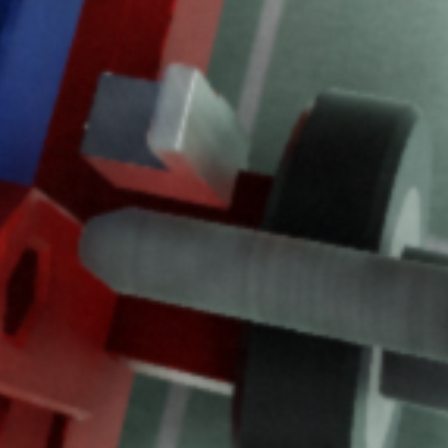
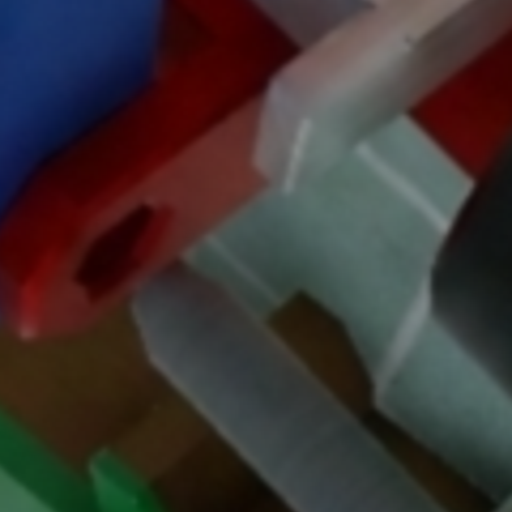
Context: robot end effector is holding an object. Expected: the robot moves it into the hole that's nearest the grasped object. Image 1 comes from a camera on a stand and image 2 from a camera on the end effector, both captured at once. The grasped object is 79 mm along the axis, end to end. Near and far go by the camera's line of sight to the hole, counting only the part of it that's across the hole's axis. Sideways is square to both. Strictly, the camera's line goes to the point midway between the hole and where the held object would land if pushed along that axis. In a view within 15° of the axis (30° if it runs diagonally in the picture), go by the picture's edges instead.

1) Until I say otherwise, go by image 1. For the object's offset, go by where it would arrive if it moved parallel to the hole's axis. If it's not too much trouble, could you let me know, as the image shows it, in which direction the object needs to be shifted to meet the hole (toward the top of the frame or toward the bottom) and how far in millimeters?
Toward the bottom of the frame, 5.9 mm

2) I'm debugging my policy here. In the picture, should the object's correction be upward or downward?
Downward

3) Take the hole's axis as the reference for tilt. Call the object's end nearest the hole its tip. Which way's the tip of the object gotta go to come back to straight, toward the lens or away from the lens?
Toward

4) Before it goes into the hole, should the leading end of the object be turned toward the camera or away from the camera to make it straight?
toward
